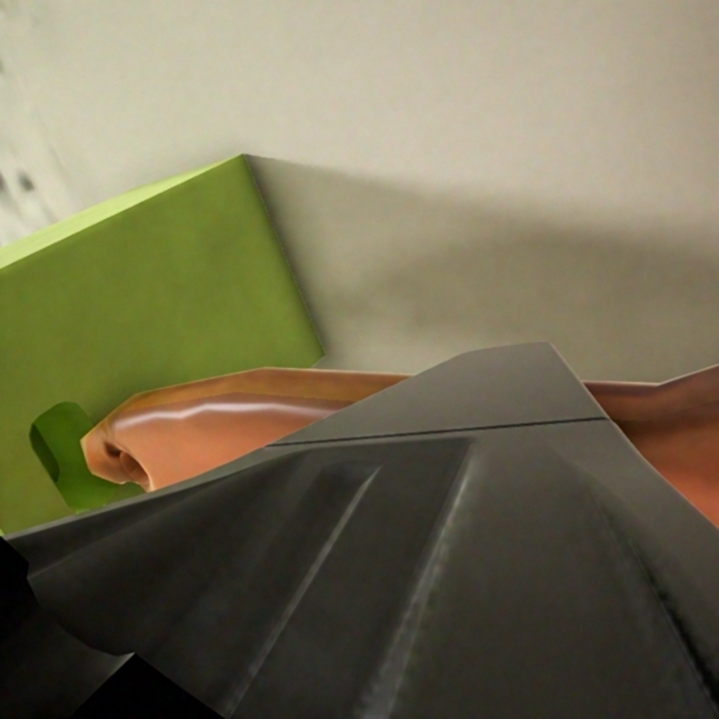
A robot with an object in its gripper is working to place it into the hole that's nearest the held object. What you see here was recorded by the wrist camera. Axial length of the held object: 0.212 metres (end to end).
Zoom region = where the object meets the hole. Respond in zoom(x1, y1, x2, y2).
zoom(0, 270, 330, 600)
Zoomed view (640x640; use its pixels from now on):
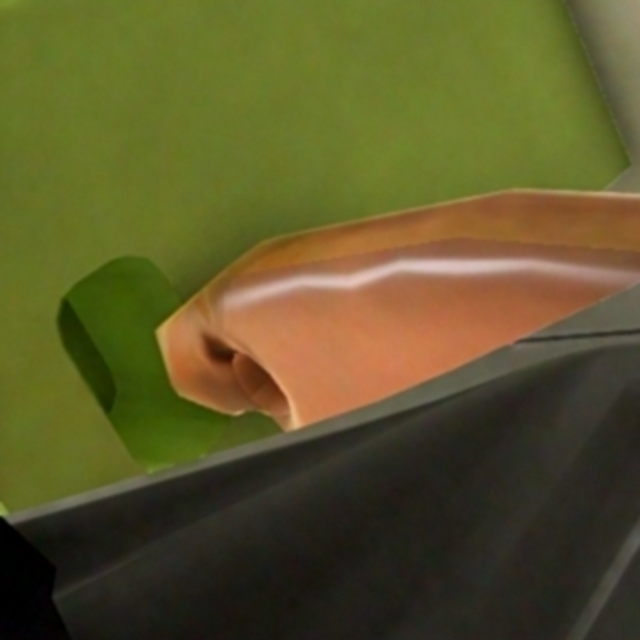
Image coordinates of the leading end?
(177, 335)
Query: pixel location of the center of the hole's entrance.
(149, 365)
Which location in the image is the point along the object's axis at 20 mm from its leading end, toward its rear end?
(294, 344)
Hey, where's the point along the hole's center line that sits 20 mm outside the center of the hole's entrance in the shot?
(263, 376)
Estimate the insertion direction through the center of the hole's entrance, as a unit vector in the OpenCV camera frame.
[-0.78, 0.03, 0.62]
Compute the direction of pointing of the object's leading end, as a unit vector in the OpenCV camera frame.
[-0.79, 0.03, 0.61]
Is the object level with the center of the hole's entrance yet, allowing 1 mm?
yes
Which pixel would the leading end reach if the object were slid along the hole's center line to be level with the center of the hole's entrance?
(175, 335)
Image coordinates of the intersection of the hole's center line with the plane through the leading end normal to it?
(151, 365)
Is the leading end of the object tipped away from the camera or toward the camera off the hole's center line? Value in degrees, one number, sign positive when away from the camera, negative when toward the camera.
-1
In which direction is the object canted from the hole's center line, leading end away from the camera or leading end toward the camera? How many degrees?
1° toward
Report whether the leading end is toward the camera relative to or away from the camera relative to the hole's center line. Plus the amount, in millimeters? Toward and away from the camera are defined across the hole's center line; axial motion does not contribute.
2.5 mm away
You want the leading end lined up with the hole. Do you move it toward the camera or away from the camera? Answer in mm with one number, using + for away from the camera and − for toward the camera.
-2.5
